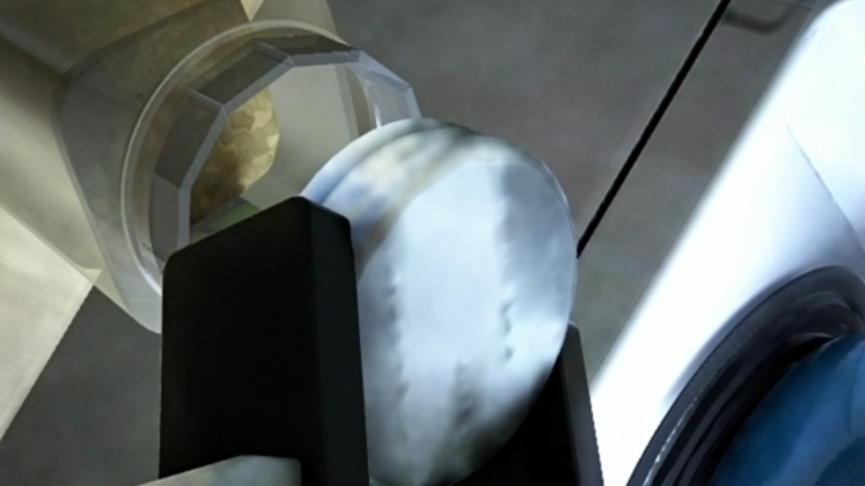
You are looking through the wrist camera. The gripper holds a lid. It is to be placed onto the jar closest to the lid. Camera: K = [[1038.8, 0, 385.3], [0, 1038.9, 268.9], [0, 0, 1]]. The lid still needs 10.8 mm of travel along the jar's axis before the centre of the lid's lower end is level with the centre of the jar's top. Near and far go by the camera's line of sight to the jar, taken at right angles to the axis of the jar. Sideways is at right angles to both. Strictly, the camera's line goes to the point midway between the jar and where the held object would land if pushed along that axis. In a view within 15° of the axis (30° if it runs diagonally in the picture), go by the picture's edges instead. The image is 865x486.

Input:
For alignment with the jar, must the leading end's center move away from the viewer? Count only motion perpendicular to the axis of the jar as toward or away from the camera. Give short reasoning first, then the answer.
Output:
Leading end at [396, 298], jar at [314, 205]
Gap along the axis ≈ 10.8 mm
Pushed straight on, it lands at [341, 264]
Its miss has a component of 53.6 px away from the viewer
Scale that way ≈ 5.73 px/mm
Offset = 53.6 / 5.73 = 9.4 mm
Final answer: no
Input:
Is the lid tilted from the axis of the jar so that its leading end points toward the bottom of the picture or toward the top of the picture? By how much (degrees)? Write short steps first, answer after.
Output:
Leading end at [396, 298]
10 mm back along its center line: [456, 325]
If it were straight, that would be at [452, 332]
The difference has a component of 8.3 px toward the top of the picture
At about 8.71 px/mm, that's 8.3 / 8.71 = 1.0 mm
Its back end leans asin(1.0 / 10) = 6° that way, so its leading end points toward the bottom of the picture
Final answer: 6 degrees down
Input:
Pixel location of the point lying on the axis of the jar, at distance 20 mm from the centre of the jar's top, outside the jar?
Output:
[424, 267]
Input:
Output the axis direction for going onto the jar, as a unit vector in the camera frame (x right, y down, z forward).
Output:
[-0.64, -0.38, 0.67]
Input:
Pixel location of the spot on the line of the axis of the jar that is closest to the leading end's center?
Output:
[370, 236]
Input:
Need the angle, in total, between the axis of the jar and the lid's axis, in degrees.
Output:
5
